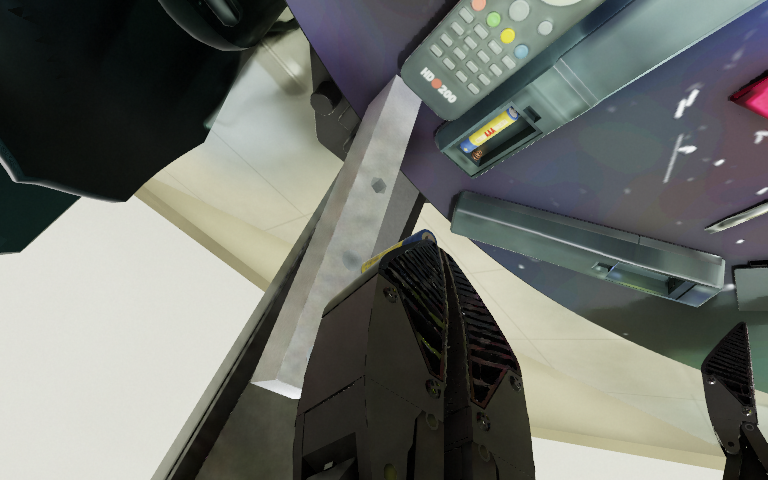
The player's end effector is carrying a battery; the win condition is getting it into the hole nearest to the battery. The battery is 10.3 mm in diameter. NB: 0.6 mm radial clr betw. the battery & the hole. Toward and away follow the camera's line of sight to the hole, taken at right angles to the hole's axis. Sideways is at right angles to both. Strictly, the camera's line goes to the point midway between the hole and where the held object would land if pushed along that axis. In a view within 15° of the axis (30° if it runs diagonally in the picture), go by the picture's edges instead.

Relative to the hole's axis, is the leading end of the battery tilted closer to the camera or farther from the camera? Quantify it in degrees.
5 deg closer
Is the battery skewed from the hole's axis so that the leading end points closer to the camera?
Yes
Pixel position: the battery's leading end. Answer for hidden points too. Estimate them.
(368,271)
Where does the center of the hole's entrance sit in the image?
(352,260)
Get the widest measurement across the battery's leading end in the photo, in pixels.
21
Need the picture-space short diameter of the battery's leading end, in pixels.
16
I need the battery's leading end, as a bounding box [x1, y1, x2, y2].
[360, 261, 377, 282]
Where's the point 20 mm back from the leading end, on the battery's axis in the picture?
(394,258)
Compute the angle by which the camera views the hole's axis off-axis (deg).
34
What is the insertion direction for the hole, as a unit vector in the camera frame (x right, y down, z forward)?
[-0.55, 0.31, 0.78]
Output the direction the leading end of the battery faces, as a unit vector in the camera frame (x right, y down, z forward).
[-0.59, 0.36, 0.72]
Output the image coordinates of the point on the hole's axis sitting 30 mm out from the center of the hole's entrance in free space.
(384,242)
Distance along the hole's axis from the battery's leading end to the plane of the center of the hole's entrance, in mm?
12.3 mm
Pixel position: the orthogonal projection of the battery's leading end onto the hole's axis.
(364,253)
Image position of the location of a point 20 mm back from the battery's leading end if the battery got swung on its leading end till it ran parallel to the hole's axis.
(392,260)
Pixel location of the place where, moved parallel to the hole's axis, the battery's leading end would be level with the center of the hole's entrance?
(356,277)
